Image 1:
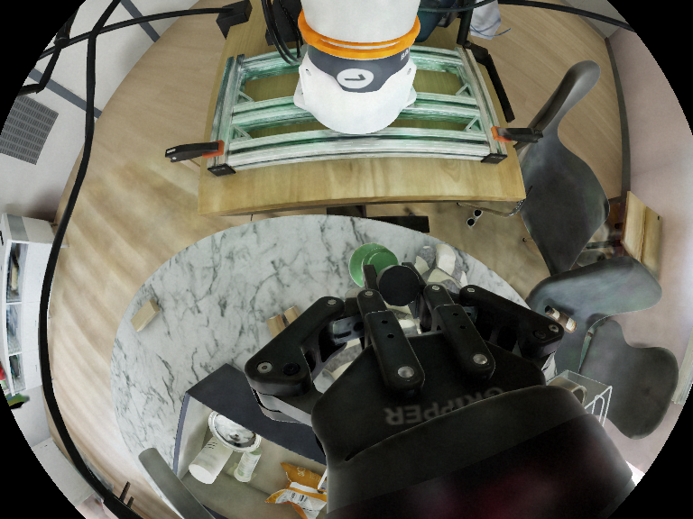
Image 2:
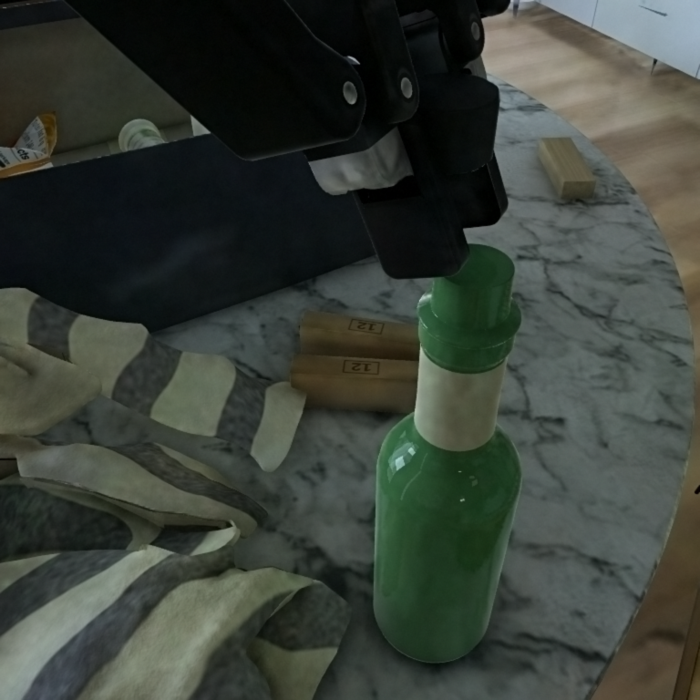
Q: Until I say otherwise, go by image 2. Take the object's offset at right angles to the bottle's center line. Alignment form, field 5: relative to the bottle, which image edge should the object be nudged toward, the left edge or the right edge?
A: Right edge
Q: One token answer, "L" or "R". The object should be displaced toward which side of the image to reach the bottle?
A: R
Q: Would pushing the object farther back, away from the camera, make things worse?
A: Yes
